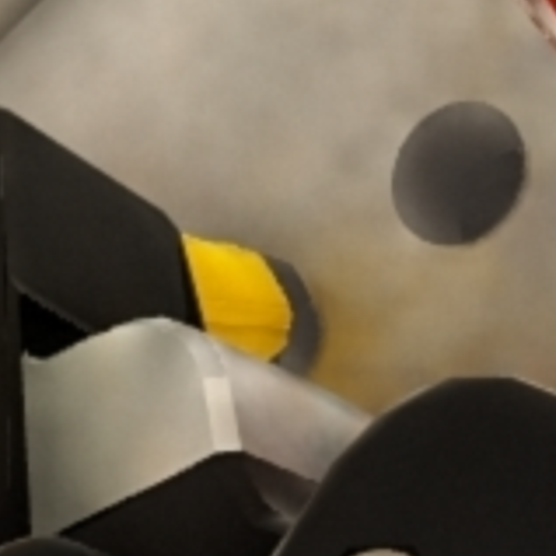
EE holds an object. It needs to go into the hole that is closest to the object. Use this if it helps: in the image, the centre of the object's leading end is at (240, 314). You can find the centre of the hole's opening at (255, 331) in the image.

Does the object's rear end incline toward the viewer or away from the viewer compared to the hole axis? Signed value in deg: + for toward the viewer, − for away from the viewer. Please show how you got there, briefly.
Leading end at (240, 314)
10 mm back along its center line: (189, 308)
If it were straight, that would be at (182, 296)
The difference has a component of 9.0 px toward the viewer
At about 7.71 px/mm, that's 9.0 / 7.71 = 1.2 mm
Its rear end leans asin(1.2 / 10) = 7° that way, so its leading end points away from the viewer
Answer: +7
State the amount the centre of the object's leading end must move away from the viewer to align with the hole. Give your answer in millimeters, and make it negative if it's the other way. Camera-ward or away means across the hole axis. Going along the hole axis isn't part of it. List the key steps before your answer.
Leading end at (240, 314), hole at (255, 331)
Gap along the axis ≈ 1.1 mm
Pushed straight in, it lands at (246, 316)
Its miss has a component of 12.7 px away from the viewer
Scale that way ≈ 7.51 px/mm
Offset = 12.7 / 7.51 = 1.7 mm
Answer: -1.7
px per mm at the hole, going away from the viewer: 7.6
